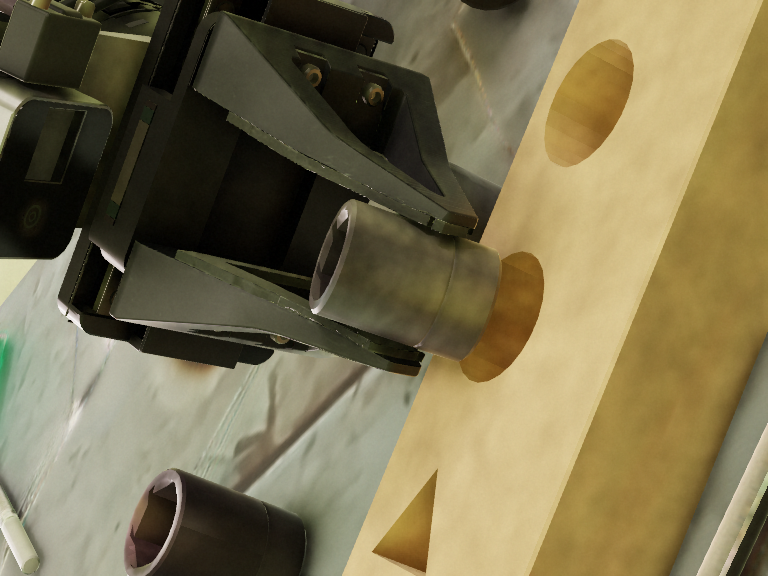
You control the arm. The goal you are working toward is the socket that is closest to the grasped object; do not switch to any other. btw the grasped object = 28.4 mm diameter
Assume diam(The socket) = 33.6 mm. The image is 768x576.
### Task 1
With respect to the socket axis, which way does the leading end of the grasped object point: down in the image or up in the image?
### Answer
Up
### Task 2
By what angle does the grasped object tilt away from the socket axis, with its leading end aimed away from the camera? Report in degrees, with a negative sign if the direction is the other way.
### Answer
-14
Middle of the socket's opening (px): [500, 316]
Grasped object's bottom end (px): [478, 306]
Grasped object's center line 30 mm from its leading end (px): [362, 266]
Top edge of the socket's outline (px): [529, 252]
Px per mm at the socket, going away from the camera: 2.1
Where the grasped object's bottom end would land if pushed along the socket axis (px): [499, 316]
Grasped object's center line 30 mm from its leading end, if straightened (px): [375, 259]
